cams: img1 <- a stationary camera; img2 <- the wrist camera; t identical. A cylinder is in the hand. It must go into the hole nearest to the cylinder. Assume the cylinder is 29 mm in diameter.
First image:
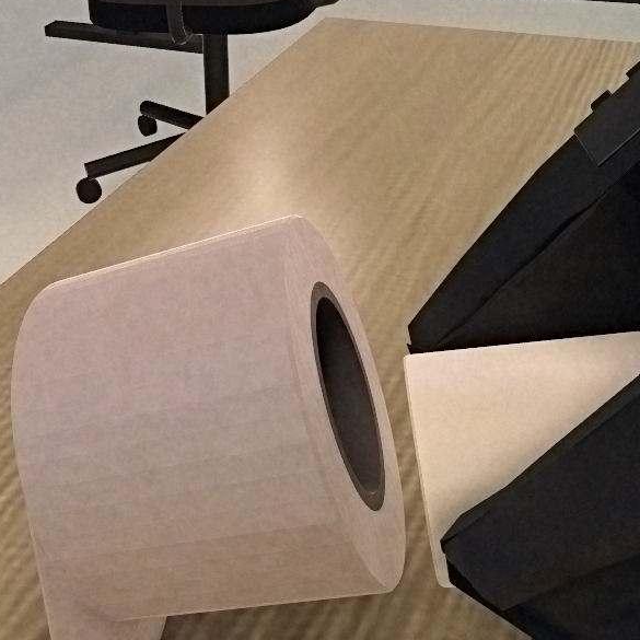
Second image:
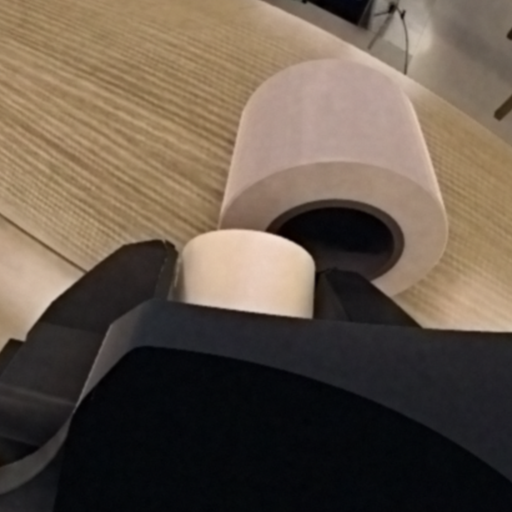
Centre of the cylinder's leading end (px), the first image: x=420, y=467
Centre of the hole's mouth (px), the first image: x=349, y=392
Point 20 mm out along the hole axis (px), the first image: x=486, y=365
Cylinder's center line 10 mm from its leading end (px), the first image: x=503, y=462
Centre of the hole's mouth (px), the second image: x=333, y=249
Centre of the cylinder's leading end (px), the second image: x=248, y=262
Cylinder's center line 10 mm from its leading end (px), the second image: x=243, y=305
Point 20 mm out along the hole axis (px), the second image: x=333, y=322
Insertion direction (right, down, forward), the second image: [0.14, -0.74, 0.66]
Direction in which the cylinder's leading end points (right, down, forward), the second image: [0.13, -0.84, 0.53]
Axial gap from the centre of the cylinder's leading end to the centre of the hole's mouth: 10 mm
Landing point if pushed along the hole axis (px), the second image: x=253, y=227
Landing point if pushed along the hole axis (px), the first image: x=344, y=479
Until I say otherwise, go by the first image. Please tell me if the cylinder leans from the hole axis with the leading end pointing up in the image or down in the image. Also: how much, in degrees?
Up, 6°
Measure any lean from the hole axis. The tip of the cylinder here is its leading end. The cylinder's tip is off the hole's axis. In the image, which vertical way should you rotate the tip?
Down
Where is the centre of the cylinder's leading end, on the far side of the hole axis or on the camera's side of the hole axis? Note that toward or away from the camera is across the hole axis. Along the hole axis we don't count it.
Camera's side
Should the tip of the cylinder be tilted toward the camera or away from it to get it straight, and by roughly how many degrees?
Away from the camera, 7°
